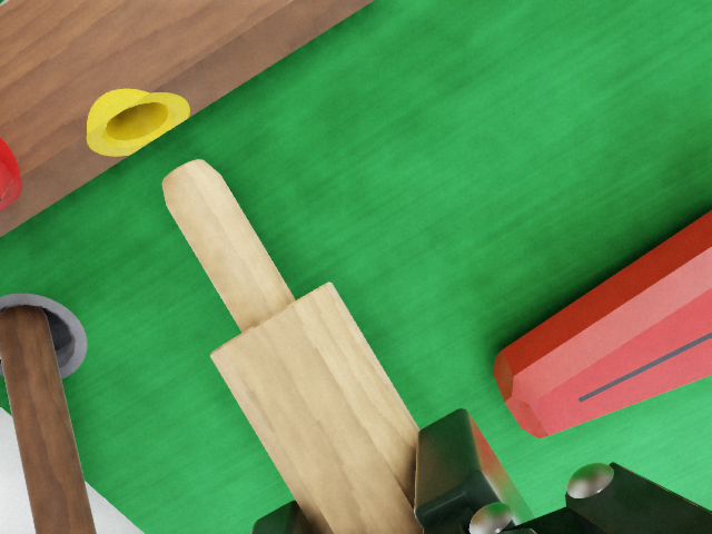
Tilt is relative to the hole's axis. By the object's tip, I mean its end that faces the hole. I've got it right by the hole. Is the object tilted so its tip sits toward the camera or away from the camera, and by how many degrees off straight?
Tip toward the camera, 12°
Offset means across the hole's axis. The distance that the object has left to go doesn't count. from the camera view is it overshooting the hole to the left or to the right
to the right
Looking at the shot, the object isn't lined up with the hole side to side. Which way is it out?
Right
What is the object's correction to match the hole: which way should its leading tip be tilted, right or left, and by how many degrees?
Right, 6 degrees
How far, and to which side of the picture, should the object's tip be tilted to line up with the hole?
6° to the right
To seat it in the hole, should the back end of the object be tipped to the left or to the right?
left
